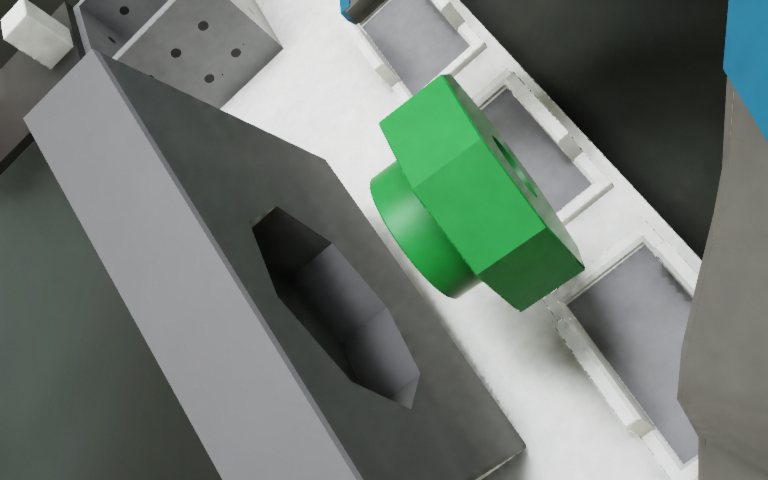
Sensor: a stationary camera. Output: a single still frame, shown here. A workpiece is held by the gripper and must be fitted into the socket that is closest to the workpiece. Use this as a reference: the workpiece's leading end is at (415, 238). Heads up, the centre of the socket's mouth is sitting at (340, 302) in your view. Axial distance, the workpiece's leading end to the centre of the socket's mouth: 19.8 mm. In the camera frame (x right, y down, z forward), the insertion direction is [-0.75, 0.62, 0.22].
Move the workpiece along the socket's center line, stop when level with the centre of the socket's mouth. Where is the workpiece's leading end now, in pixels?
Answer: (338, 301)

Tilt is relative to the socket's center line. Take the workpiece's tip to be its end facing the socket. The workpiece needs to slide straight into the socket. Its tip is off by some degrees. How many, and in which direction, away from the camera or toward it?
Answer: 2 degrees, away from the camera.

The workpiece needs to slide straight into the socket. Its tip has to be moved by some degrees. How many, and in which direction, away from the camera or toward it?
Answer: 2 degrees, toward the camera.

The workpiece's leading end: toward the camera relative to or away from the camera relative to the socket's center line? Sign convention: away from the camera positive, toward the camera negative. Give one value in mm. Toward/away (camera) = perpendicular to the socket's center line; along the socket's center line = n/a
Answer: -0.4

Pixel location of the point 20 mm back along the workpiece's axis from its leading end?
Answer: (501, 176)

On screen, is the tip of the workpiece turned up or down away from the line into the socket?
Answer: up

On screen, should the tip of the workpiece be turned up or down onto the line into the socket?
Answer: down

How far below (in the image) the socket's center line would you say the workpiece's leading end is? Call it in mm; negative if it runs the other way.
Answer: -0.5

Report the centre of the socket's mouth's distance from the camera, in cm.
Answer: 15.5 cm

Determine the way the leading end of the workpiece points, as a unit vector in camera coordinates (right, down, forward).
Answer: [-0.78, 0.57, 0.25]
